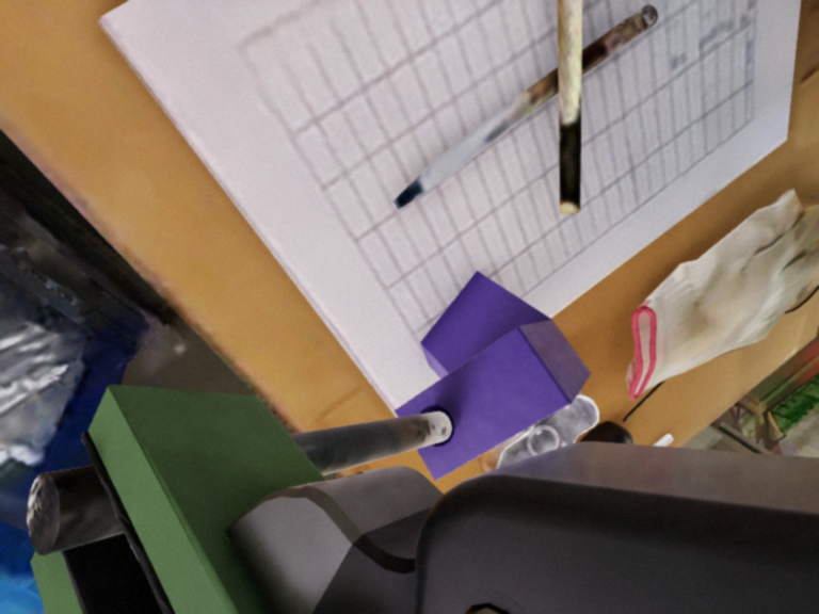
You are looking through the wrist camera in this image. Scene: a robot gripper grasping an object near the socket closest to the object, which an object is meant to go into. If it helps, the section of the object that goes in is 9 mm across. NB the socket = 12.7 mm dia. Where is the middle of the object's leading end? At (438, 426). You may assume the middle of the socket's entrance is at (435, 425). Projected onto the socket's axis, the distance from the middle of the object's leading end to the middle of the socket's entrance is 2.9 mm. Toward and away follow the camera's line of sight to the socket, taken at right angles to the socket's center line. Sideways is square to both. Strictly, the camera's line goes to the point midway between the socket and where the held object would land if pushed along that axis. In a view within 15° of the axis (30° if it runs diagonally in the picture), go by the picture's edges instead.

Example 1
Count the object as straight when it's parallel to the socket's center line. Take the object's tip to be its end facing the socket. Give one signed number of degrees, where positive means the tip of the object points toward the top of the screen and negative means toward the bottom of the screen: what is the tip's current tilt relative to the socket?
-8

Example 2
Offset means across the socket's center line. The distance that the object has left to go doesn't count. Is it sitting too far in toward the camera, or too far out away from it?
Too far in toward the camera

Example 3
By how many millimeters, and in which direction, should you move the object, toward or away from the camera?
2.4 mm away from the camera

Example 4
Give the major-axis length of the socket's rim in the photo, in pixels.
42

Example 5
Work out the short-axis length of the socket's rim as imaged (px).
36

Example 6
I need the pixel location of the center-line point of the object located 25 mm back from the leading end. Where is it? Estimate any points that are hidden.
(394, 436)

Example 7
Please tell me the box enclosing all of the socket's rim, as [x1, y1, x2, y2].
[416, 405, 454, 446]

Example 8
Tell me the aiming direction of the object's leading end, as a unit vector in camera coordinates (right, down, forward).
[0.51, 0.12, 0.85]

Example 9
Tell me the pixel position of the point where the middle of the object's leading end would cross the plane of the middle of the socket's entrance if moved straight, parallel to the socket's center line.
(442, 424)
